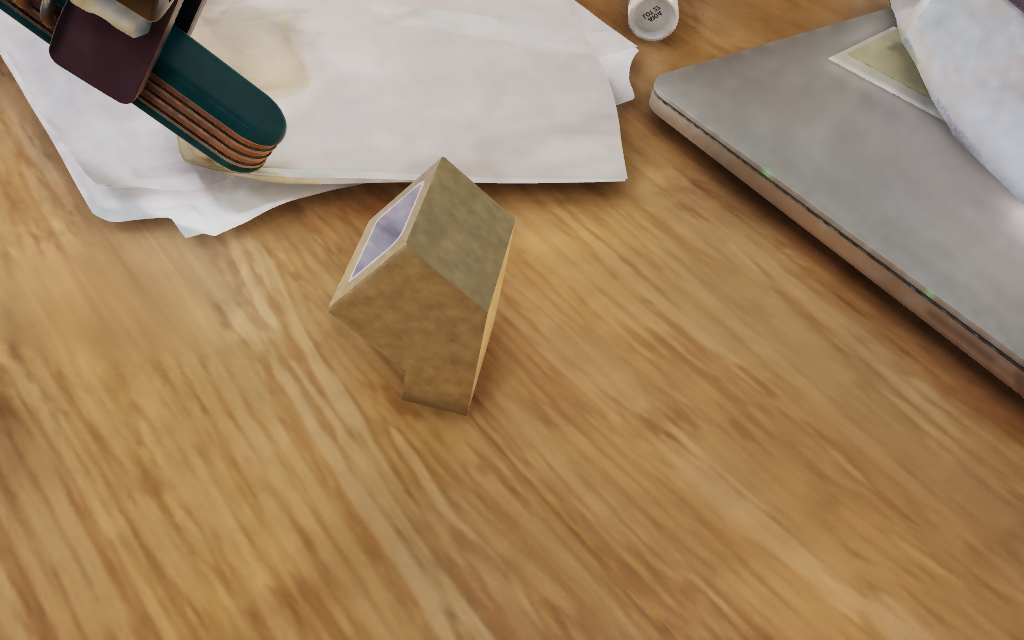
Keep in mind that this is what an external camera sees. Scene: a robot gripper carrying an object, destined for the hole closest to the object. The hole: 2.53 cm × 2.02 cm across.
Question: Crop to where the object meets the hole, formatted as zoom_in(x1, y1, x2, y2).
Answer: zoom_in(90, 0, 520, 430)
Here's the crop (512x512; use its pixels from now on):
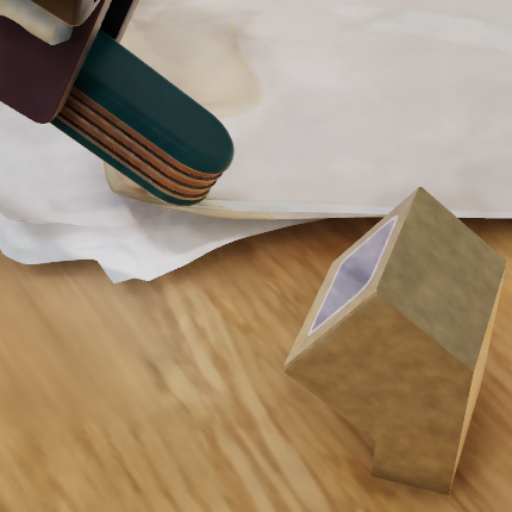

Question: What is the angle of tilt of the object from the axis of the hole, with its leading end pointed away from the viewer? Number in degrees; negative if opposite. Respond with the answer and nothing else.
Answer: -3

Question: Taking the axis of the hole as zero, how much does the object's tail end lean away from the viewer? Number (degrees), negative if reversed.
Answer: 3

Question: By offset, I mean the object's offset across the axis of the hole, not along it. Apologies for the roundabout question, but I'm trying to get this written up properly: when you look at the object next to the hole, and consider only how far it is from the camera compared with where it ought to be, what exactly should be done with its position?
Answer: Move it closer to the camera

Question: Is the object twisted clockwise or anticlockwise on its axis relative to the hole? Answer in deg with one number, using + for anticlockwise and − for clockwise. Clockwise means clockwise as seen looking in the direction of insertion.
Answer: 5

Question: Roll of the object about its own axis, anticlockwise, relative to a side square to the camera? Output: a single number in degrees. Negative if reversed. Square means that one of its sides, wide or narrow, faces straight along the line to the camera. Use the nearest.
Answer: -35

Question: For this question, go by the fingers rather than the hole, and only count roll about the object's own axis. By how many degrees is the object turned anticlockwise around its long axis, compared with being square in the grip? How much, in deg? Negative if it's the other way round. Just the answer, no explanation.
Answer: 5

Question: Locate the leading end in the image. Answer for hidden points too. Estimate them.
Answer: (219, 179)

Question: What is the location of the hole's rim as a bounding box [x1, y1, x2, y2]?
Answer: [309, 214, 397, 332]

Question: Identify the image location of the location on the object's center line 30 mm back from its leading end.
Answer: (101, 94)

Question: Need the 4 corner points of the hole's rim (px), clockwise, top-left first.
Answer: (342, 262), (397, 214), (367, 284), (309, 332)

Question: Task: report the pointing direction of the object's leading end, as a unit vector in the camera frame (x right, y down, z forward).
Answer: [0.77, 0.56, 0.32]

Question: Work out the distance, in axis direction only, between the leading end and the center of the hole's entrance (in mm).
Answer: 32 mm

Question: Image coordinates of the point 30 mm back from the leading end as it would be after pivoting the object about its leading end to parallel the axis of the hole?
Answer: (106, 87)

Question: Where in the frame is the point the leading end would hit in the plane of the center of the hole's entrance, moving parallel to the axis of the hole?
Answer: (330, 269)

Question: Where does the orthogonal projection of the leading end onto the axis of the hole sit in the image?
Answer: (235, 175)

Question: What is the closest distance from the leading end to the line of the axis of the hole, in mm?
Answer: 21 mm
